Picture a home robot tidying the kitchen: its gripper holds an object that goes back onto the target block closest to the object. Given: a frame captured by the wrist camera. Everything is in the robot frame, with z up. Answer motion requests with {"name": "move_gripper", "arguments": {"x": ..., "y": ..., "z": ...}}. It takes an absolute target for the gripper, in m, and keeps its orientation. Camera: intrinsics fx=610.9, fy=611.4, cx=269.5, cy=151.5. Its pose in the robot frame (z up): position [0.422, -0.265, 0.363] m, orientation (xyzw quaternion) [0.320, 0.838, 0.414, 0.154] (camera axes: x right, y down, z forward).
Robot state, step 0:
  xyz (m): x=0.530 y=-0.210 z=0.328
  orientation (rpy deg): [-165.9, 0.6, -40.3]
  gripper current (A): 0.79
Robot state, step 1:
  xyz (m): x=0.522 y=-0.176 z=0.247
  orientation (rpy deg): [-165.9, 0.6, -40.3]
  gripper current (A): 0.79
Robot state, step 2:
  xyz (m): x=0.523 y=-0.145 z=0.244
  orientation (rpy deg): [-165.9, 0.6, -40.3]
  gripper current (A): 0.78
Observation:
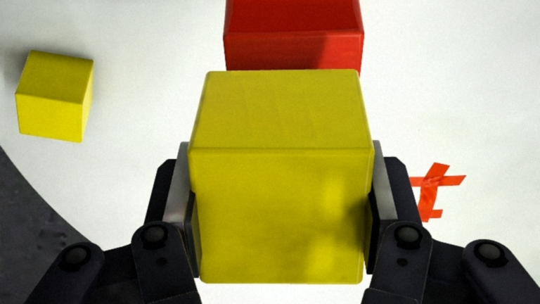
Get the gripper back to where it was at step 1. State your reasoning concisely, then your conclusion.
Now at x=0.523 y=-0.145 z=0.244
Move by x=-0.001 y=-0.031 z=0.003
x: 0.523 - 0.001 = 0.522
y: -0.145 - 0.031 = -0.176
z: 0.244 + 0.003 = 0.247
Final answer: {"name": "move_gripper", "arguments": {"x": 0.522, "y": -0.176, "z": 0.247}}
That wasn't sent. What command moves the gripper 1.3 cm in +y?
{"name": "move_gripper", "arguments": {"x": 0.523, "y": -0.132, "z": 0.244}}
